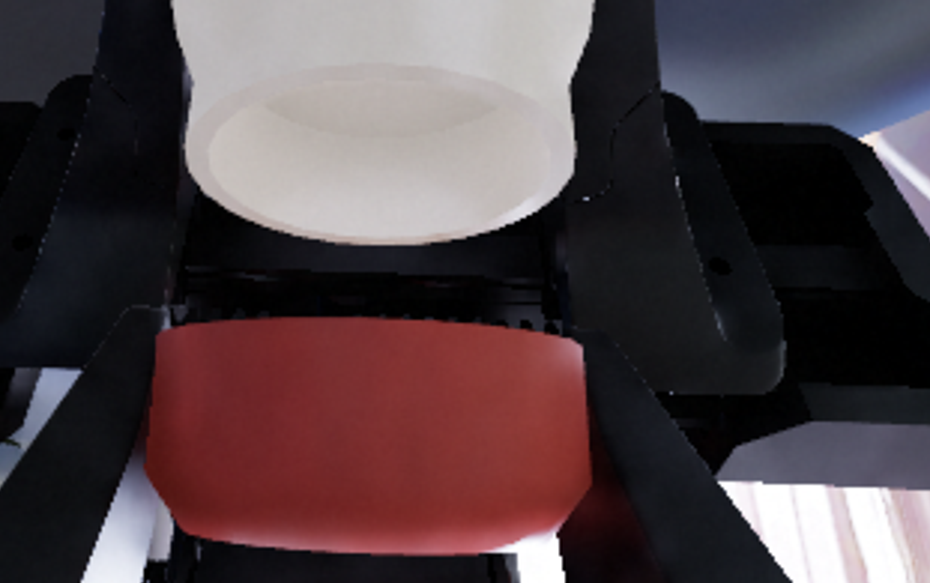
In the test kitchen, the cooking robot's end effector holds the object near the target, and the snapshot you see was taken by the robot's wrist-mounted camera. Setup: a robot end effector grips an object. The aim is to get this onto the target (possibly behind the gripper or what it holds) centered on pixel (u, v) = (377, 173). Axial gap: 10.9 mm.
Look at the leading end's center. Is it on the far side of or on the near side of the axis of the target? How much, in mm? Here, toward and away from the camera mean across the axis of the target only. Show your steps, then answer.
Leading end at (366,347), target at (377,173)
Gap along the axis ≈ 10.9 mm
Pushed straight on, it lands at (368,246)
Its miss has a component of 73.3 px to the far side
Scale that way ≈ 4.19 px/mm
Offset = 73.3 / 4.19 = 17.5 mm
So: 17.5 mm to the far side
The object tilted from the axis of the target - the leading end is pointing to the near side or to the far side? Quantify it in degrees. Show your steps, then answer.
If it were straight, the object would be seen about 75° from end-on
It's seen about 84° from end-on
Its tail end leans 84 - 75 = 9° to the far side, so its leading end points to the near side
So: 9° to the near side
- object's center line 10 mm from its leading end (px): (364,452)
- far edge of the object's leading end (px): (366,366)
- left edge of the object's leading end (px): (160,342)
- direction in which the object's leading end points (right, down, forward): [0.03, -0.94, 0.33]
